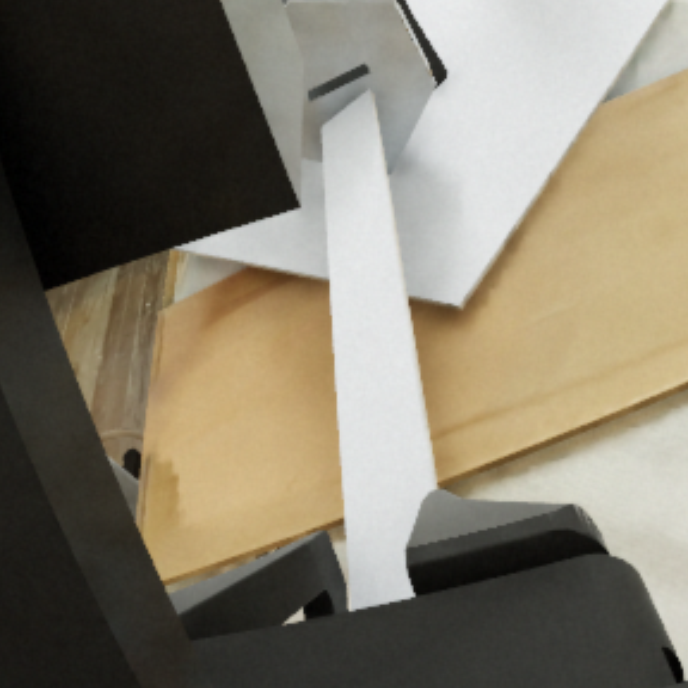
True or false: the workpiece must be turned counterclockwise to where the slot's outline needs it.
False
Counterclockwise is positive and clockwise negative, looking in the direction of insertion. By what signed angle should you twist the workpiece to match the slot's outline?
-15°
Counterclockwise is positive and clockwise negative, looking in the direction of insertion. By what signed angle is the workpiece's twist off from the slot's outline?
+15°
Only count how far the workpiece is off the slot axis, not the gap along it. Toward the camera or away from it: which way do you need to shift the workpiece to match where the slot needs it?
Toward
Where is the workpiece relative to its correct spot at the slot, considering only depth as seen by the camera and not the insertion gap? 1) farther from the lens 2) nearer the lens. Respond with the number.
1
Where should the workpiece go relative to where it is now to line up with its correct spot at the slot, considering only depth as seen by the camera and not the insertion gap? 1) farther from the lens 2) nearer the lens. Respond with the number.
2
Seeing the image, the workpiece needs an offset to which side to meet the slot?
The left
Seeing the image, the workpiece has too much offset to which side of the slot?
The right
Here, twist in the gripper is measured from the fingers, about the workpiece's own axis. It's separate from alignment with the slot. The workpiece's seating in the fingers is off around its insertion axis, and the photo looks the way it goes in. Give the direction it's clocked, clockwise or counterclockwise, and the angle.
counterclockwise, 25°
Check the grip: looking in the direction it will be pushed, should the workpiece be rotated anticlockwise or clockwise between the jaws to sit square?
It should be rotated clockwise between the jaws.
